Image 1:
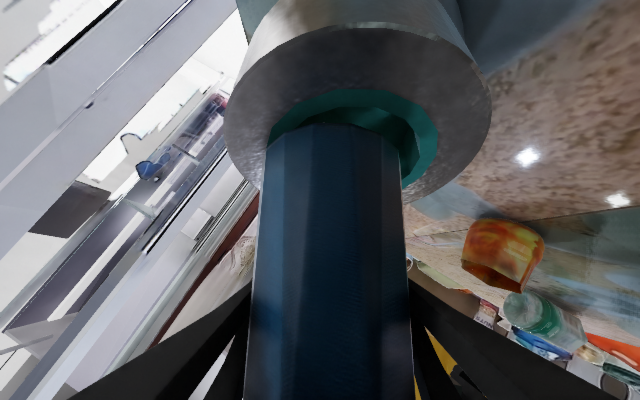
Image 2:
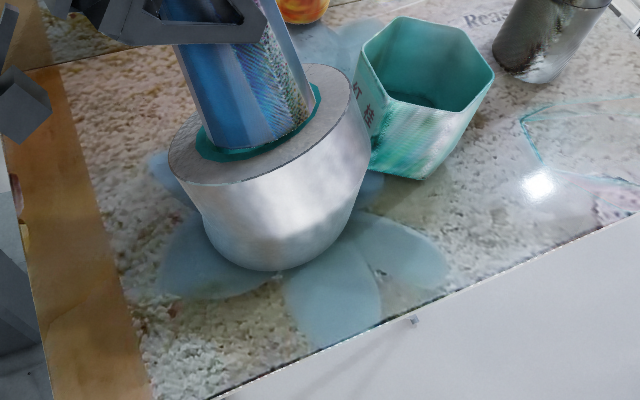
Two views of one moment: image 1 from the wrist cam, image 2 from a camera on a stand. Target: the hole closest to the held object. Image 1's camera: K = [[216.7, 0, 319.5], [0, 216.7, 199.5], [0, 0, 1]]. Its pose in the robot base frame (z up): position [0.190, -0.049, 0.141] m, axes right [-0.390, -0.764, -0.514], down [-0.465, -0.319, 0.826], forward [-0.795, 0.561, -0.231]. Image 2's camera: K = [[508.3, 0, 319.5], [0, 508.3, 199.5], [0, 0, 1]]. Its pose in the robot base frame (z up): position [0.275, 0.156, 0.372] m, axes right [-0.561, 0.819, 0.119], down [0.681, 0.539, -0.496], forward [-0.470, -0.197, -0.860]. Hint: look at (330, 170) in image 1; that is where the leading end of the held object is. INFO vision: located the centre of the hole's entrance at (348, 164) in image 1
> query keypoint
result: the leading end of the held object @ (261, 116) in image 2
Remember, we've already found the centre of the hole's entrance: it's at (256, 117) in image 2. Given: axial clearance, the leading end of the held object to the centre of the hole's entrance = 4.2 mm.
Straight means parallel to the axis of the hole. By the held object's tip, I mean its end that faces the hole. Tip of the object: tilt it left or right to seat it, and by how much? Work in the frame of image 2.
Right by 3.9°

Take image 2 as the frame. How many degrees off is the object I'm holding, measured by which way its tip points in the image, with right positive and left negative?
-3.9°

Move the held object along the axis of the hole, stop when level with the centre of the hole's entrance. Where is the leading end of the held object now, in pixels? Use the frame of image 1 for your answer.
(330, 165)

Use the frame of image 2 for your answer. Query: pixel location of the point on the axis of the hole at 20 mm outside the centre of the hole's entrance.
(244, 93)

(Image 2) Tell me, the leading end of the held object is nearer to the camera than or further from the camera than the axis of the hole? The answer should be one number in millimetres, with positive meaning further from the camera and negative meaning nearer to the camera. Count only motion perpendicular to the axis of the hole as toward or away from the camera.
-10.0

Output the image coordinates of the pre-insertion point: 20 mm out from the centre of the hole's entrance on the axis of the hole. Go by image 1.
(349, 193)

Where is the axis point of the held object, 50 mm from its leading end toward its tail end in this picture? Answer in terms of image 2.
(234, 49)

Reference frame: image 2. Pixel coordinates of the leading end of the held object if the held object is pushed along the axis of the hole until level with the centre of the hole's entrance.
(264, 121)

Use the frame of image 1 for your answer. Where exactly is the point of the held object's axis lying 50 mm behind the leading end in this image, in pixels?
(329, 256)

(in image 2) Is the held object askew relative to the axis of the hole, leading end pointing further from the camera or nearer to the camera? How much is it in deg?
nearer, 1.0 deg
